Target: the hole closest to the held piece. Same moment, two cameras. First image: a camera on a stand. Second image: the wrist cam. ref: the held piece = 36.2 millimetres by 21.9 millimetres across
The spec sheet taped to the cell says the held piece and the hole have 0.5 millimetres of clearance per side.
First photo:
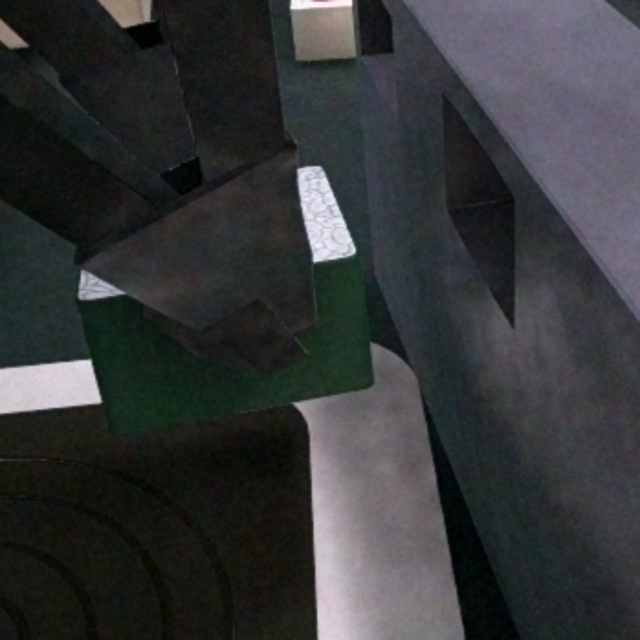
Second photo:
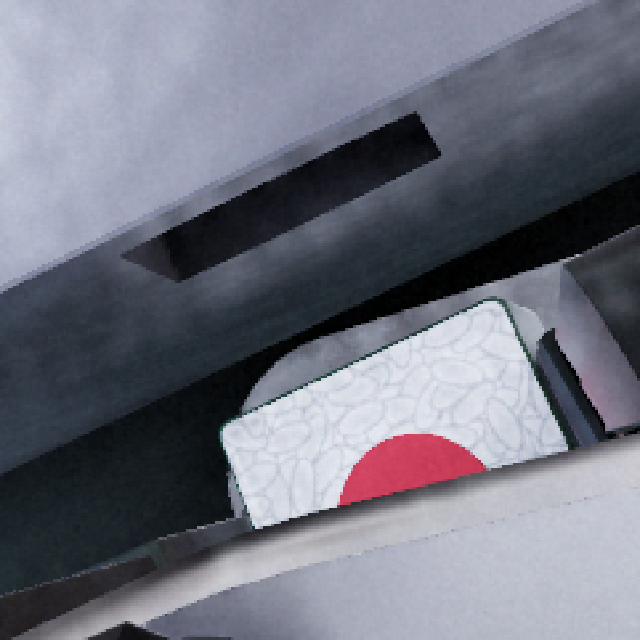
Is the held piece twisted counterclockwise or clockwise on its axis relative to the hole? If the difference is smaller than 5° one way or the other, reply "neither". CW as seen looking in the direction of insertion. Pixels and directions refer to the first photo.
Counterclockwise

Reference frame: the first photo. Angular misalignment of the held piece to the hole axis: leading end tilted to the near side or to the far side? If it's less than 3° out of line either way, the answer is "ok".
ok

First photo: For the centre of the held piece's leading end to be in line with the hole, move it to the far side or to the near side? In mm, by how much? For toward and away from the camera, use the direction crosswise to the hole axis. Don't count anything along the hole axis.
2.4 mm to the near side

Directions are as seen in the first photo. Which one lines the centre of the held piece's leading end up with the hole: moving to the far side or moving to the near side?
Near side

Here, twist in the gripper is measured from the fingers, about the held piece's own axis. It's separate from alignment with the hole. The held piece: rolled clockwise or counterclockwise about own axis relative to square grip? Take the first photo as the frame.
Counterclockwise

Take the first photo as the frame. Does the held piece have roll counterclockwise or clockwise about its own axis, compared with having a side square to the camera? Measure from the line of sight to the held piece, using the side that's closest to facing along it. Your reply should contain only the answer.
Clockwise
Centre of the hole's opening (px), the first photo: (476, 204)
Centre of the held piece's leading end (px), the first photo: (348, 268)
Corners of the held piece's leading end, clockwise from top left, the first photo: (323, 163), (361, 255), (377, 388), (338, 278)
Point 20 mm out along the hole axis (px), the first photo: (346, 225)
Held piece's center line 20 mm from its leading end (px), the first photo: (214, 291)
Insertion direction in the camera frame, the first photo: [0.97, -0.17, 0.19]
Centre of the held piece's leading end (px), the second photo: (379, 363)
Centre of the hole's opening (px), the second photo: (288, 203)
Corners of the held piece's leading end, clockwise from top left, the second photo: (213, 426), (499, 291), (532, 304), (276, 424)
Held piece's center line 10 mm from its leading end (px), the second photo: (413, 444)
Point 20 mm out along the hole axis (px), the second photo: (356, 358)
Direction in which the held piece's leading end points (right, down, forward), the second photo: [-0.37, -0.86, 0.36]
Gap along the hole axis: 20.5 mm
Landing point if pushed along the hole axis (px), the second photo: (311, 208)
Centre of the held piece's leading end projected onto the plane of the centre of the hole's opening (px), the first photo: (479, 246)
